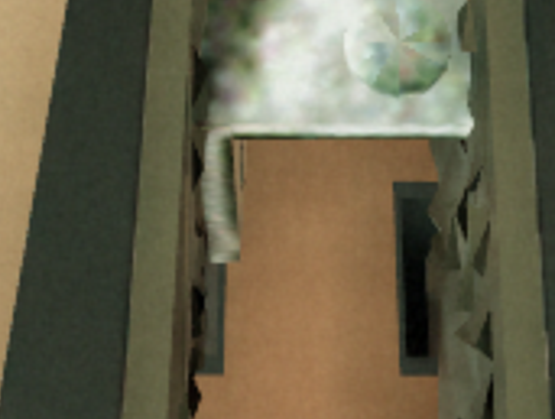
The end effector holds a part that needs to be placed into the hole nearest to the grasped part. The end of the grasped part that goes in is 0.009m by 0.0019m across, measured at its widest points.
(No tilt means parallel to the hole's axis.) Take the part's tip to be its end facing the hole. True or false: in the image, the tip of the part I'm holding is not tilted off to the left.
True
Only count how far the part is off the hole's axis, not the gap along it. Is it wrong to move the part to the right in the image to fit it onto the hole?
Yes
